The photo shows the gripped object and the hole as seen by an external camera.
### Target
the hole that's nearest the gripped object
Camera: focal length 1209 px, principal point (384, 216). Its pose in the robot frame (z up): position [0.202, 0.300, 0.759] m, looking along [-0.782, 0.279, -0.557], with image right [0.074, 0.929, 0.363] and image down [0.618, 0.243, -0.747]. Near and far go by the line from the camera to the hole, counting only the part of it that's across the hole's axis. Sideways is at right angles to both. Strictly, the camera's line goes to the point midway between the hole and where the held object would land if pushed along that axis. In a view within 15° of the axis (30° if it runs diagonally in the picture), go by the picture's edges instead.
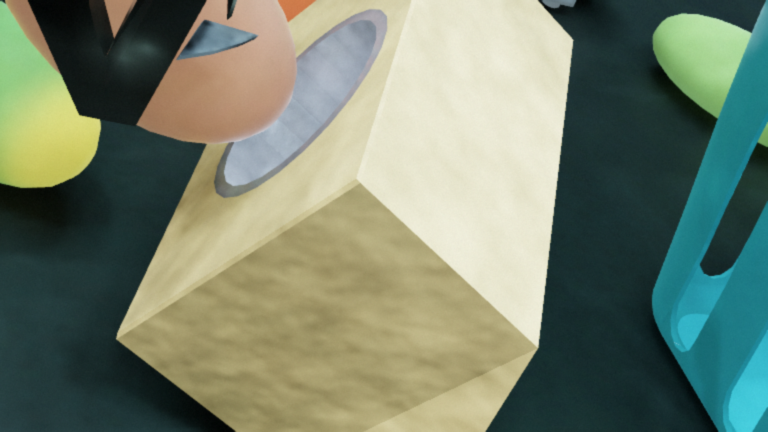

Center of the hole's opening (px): (298, 101)
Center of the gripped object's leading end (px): (280, 114)
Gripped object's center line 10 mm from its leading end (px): (239, 81)
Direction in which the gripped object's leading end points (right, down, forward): [0.73, 0.59, 0.34]
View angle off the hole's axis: 74°
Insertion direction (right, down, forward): [0.68, 0.63, 0.38]
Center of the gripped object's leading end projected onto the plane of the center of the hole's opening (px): (290, 124)
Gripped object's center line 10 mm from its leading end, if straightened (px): (242, 78)

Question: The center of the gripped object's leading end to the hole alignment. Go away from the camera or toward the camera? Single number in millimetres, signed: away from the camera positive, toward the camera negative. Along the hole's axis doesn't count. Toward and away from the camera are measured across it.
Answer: 6.8

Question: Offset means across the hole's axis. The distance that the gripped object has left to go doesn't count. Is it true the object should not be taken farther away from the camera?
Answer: No

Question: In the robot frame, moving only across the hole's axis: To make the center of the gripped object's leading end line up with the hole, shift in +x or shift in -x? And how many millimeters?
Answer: -x, 7.9 mm

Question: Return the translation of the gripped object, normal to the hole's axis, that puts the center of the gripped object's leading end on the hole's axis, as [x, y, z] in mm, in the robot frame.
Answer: [-7.9, 1.5, 0.6]

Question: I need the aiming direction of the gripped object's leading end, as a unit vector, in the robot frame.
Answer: [0.15, 0.92, -0.36]

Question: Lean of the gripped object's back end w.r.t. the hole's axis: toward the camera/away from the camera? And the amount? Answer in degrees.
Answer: Away, 2°

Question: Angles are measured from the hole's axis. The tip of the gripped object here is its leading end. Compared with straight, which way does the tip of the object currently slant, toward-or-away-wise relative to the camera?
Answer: Toward the camera

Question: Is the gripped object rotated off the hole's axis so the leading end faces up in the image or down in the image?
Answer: Up

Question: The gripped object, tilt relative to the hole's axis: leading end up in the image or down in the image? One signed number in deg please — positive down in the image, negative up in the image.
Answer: -4

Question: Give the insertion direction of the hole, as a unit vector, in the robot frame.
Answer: [0.14, 0.89, -0.44]
